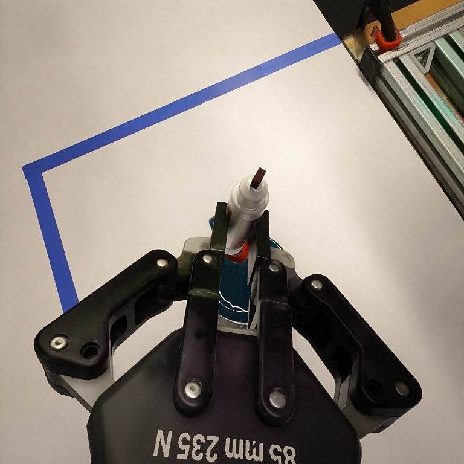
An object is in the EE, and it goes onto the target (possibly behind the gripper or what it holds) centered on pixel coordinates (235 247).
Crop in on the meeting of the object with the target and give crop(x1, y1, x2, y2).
crop(170, 200, 270, 300)
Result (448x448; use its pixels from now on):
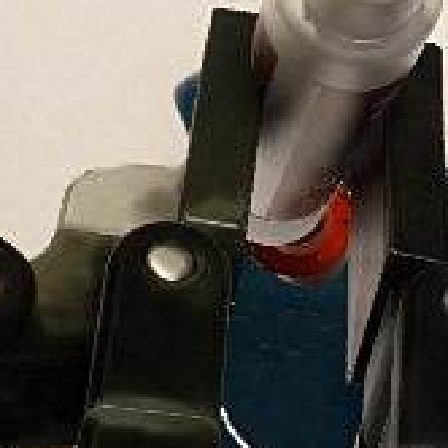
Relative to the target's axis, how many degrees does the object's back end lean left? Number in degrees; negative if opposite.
-12
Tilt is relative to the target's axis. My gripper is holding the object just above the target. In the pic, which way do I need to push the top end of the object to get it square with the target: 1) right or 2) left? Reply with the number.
2
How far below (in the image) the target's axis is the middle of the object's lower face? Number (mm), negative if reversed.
-3
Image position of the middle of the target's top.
(293, 210)
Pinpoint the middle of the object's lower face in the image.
(270, 187)
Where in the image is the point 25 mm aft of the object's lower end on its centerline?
(288, 147)
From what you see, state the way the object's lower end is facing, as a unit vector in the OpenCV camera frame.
[-0.10, 0.25, 0.96]
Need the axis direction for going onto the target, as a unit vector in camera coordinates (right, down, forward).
[0.10, 0.27, 0.96]
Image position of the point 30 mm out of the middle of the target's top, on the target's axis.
(273, 161)
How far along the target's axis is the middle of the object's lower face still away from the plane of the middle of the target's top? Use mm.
Can't tell exactly from nearly end-on: about 0 to 19 mm. A side view would help.
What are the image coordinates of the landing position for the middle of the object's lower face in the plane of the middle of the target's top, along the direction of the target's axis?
(272, 191)
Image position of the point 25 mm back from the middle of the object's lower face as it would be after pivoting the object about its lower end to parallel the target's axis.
(252, 145)
